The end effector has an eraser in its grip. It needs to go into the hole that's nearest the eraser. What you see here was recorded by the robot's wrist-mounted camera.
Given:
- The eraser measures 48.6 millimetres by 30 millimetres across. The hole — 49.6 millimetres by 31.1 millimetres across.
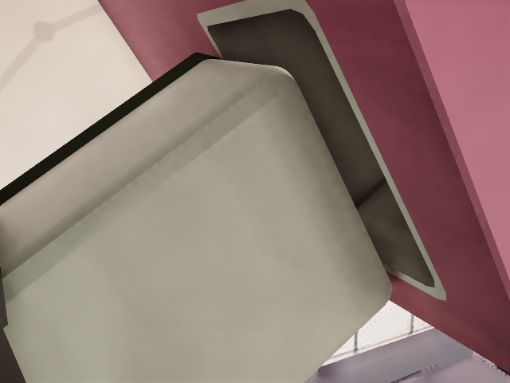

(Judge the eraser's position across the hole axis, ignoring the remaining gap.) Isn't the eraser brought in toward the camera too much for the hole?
No

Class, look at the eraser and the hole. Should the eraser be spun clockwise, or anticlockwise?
anticlockwise

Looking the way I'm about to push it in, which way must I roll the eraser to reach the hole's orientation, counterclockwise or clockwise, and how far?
Counterclockwise, 5°.
